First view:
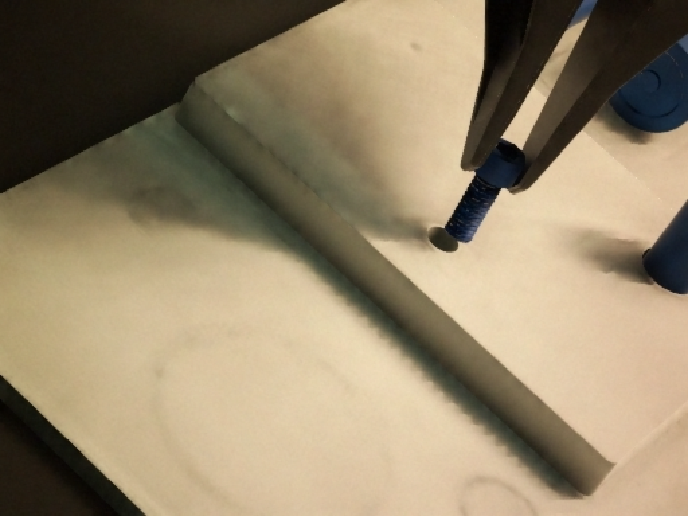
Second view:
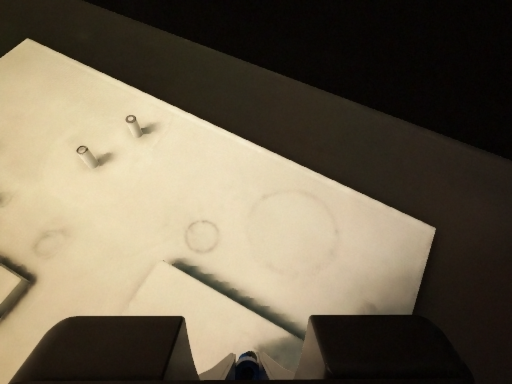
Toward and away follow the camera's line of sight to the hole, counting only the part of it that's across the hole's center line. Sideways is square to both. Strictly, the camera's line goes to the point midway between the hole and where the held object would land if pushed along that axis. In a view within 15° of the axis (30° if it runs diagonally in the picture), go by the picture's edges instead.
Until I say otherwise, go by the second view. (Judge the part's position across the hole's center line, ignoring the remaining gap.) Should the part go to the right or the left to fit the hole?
It should go to the right.

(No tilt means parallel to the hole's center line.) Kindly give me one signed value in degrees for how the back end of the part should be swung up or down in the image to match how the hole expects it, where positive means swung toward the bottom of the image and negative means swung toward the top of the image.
-10.5°

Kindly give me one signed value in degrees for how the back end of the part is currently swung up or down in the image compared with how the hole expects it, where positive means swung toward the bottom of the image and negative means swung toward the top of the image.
+10.5°
